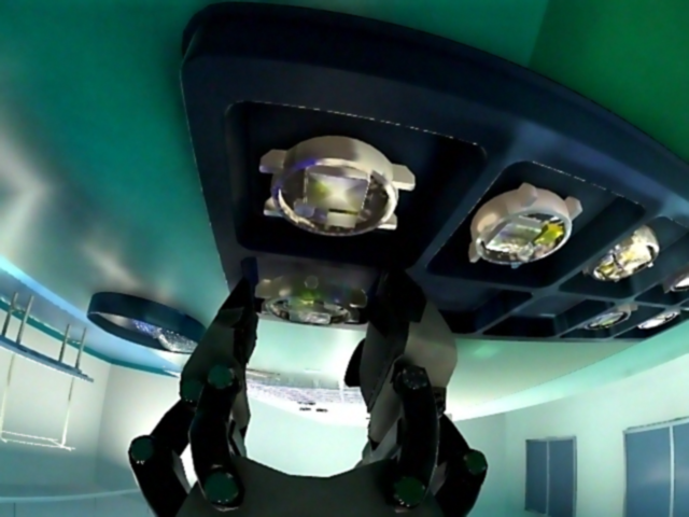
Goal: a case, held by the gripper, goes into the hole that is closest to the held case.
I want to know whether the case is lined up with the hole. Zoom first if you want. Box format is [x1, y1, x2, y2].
[100, 80, 460, 440]
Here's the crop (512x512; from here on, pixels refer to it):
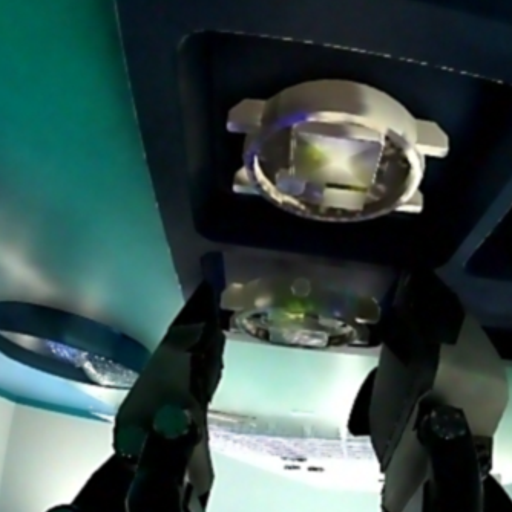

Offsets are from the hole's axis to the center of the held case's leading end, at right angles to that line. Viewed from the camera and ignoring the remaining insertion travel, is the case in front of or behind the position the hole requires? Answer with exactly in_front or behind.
in_front

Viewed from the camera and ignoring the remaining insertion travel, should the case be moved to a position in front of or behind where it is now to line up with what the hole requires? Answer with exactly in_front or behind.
behind

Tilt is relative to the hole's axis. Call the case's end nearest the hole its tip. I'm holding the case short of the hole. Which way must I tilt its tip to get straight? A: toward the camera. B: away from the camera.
B

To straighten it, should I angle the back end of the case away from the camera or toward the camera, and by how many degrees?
Toward the camera, 2 degrees

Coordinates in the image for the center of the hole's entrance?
[305, 309]

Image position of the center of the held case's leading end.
[301, 298]

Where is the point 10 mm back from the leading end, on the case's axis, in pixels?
[298, 331]

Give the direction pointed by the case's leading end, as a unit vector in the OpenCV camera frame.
[0.06, -0.89, 0.45]

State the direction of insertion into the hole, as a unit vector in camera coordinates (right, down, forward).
[0.05, -0.87, 0.48]

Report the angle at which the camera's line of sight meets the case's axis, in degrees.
69°

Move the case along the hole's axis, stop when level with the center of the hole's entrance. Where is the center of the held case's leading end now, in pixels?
[302, 291]

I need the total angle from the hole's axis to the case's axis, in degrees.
2°
